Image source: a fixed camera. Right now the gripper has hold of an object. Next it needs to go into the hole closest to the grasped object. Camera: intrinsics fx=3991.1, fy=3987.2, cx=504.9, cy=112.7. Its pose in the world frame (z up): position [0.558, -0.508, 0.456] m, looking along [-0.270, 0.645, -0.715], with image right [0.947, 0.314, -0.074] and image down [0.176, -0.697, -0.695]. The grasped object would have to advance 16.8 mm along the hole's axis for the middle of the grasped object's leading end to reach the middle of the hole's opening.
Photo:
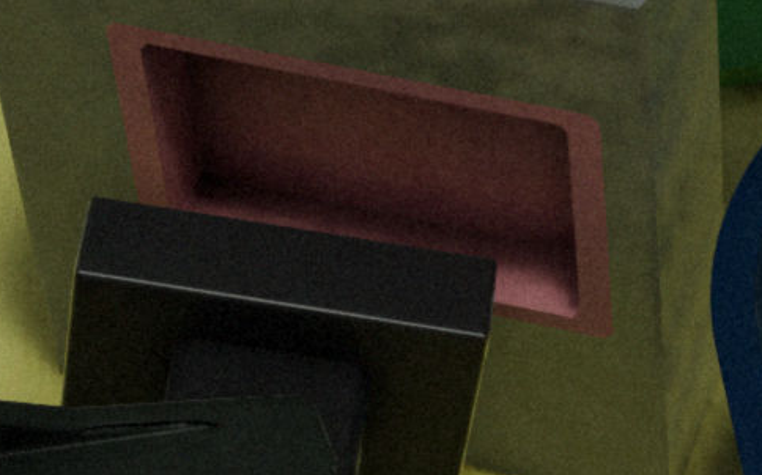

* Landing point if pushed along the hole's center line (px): (329, 208)
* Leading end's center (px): (282, 305)
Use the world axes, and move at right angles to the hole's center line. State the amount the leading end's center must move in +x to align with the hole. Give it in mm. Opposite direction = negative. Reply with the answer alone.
+5.1
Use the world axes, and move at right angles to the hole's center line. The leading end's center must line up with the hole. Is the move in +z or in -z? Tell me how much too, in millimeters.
+z, 6.2 mm
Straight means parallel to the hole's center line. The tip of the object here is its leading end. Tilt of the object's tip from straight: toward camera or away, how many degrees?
Away, 8°
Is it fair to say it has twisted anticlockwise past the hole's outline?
No
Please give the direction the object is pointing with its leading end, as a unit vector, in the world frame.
[-0.24, 0.97, -0.04]
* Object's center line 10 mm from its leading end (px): (273, 365)
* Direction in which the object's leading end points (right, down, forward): [0.08, -0.69, 0.72]
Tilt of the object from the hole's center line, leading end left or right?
Left
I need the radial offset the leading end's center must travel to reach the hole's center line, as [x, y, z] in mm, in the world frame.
[5.1, 0.0, 6.2]
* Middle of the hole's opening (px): (362, 182)
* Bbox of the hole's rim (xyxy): [139, 42, 580, 319]
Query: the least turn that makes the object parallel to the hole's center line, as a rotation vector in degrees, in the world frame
[2, 0, -14]
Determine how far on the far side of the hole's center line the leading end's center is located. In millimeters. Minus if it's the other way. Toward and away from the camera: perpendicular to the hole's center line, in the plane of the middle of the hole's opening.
+7.7
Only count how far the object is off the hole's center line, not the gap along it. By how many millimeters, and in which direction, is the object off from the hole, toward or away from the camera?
7.7 mm away from the camera
